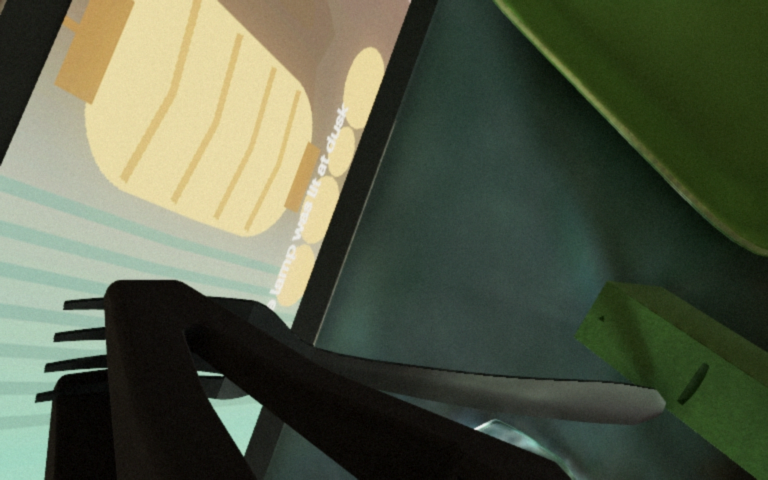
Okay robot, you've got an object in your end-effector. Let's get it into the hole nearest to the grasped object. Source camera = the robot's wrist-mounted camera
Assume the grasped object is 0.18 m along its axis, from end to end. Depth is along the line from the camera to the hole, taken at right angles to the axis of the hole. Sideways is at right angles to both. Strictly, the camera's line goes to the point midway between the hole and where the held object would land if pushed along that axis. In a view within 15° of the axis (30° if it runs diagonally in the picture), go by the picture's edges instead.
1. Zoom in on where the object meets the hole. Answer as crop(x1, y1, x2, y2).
crop(548, 260, 768, 480)
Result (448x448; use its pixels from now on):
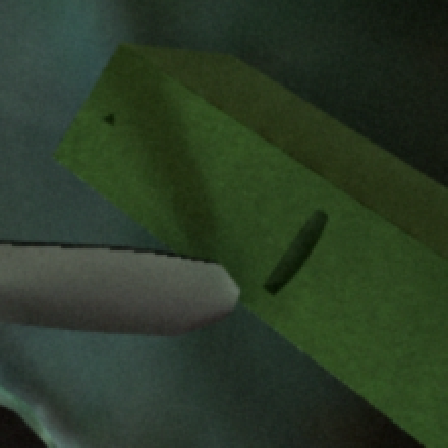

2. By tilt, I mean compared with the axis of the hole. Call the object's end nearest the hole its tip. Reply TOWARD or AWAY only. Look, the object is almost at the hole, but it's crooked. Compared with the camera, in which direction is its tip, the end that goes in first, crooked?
TOWARD

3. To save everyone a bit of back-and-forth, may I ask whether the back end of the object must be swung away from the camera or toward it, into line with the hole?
Toward

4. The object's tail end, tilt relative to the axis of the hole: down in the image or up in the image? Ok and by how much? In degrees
Up, 10 degrees

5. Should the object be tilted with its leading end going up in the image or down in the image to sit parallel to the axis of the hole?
Up

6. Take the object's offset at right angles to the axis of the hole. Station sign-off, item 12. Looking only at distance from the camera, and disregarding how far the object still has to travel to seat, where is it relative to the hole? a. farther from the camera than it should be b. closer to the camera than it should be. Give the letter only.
a

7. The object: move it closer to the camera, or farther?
Closer

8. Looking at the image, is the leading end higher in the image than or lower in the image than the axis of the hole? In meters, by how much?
Lower, 0.006 m

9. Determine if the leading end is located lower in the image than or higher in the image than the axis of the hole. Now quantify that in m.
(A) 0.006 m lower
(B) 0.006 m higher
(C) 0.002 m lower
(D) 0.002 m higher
A

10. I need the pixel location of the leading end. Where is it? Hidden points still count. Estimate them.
(230, 304)

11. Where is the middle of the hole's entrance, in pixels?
(297, 254)

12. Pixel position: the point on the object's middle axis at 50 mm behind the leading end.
(16, 276)

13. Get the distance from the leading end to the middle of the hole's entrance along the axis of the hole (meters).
0.003 m

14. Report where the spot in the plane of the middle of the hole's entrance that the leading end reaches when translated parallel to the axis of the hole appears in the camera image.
(238, 302)

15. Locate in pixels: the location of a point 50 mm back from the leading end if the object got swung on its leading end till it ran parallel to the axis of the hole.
(72, 337)
